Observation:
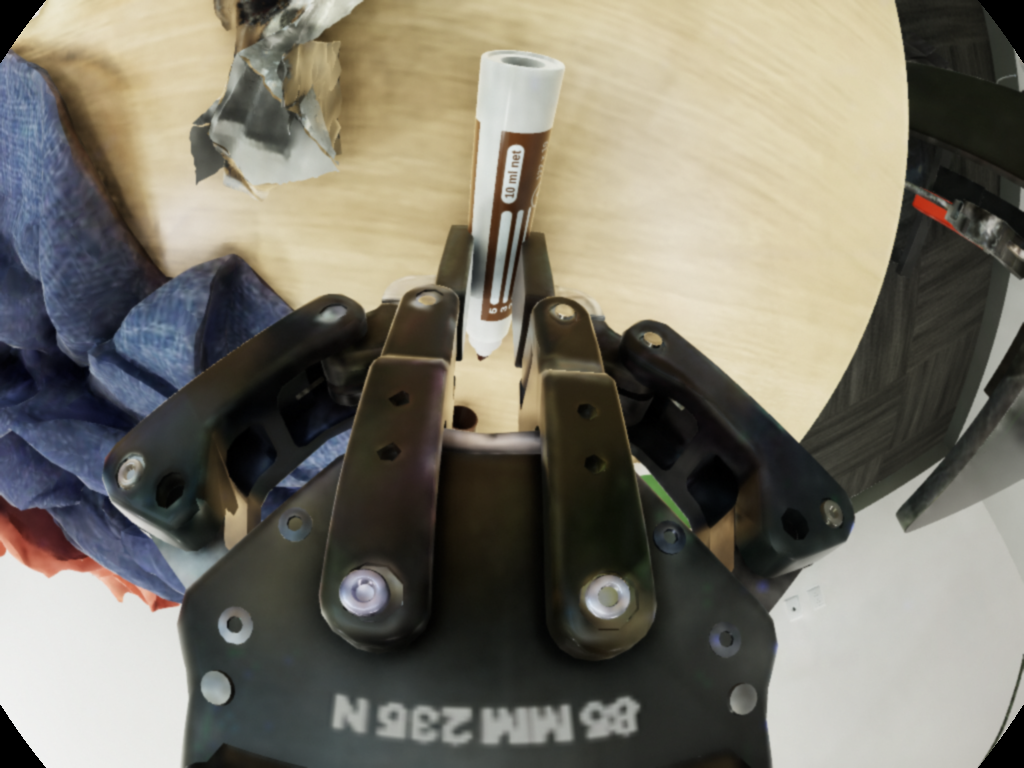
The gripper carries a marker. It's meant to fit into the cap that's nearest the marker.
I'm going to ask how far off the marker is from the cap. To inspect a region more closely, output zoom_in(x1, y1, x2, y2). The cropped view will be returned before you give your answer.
zoom_in(410, 230, 630, 450)
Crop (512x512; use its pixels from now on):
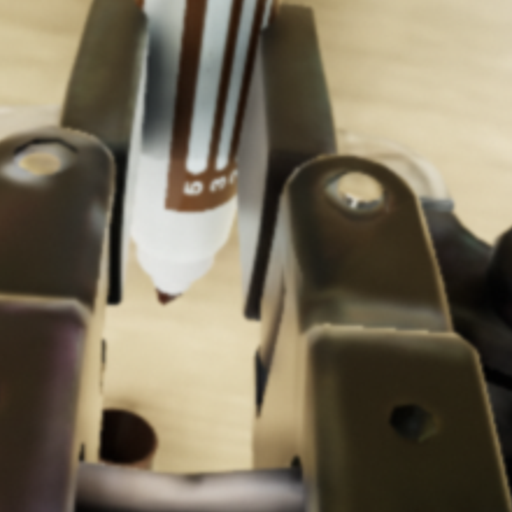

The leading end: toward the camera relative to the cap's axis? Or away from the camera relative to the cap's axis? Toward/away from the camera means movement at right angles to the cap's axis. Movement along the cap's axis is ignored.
away

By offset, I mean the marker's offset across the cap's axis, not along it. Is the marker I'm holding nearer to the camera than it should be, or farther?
It's farther than it should be.

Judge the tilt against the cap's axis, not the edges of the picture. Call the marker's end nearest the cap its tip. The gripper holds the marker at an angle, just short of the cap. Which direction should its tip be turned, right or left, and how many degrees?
Left, 5 degrees

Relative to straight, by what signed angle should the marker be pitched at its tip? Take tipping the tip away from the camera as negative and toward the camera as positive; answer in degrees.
+18°

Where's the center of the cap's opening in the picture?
(118, 436)

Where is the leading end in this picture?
(171, 299)

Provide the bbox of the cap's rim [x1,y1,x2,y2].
[81, 409, 154, 463]

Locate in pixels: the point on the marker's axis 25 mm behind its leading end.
(183, 202)

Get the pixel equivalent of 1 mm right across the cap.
5.4

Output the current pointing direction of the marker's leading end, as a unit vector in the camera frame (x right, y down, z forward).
[-0.12, 0.53, 0.84]

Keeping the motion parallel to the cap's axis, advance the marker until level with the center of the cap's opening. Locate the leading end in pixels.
(138, 424)

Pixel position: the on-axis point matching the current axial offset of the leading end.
(149, 310)
